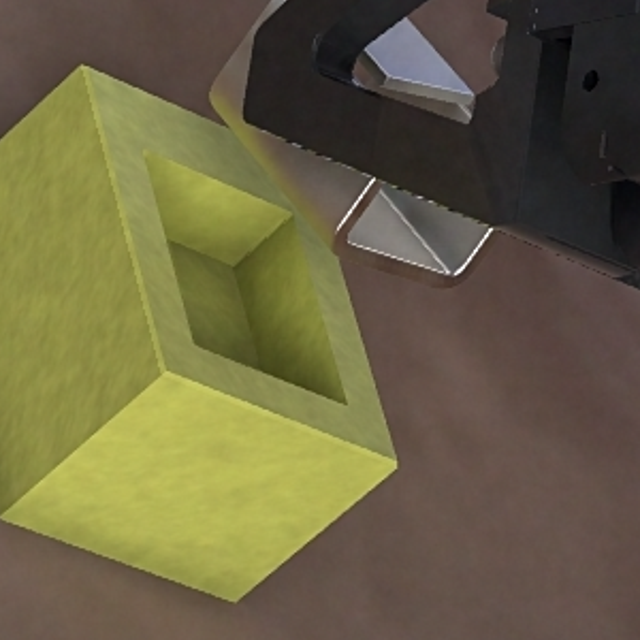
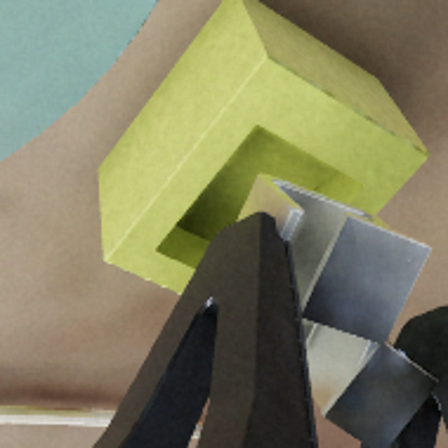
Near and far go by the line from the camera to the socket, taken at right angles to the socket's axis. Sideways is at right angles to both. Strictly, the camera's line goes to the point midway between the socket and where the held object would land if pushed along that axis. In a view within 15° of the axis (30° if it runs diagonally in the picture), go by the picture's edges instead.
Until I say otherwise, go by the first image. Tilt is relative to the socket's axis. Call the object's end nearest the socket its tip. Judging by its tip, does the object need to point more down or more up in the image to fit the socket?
up
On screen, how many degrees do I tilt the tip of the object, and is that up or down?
12°, up
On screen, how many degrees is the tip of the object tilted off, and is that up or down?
12°, down
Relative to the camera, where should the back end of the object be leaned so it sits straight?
Toward the camera
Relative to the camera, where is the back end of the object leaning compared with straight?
Away from the camera
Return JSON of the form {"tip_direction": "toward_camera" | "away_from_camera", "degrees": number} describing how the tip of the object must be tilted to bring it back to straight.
{"tip_direction": "away_from_camera", "degrees": 11}
